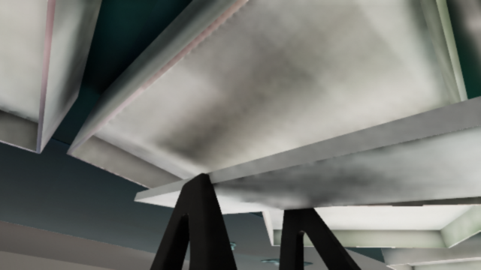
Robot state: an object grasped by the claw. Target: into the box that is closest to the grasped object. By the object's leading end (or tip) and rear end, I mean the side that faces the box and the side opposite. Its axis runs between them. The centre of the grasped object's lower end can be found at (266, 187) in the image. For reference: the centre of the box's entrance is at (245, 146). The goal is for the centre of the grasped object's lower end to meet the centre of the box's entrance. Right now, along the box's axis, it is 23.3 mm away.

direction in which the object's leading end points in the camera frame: [0.07, -0.91, 0.42]
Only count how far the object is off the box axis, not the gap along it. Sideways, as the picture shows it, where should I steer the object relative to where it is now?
Further left
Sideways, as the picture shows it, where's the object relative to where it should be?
Too far right
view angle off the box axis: 55°
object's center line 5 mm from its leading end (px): (266, 198)
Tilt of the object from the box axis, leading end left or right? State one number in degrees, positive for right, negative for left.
1
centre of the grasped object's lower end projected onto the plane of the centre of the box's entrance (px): (266, 145)
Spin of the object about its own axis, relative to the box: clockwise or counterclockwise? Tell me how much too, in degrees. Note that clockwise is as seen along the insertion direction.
6° counterclockwise
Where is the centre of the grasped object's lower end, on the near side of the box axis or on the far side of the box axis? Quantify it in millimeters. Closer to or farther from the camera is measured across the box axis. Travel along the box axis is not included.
2 mm to the near side
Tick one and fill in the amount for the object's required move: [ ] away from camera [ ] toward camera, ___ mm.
Away from camera, 2 mm
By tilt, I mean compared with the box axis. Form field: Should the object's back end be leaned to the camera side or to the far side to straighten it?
The back end should be leaned 13° to the camera side.
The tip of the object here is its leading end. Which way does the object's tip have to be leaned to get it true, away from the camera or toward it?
Away
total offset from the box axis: 11 mm
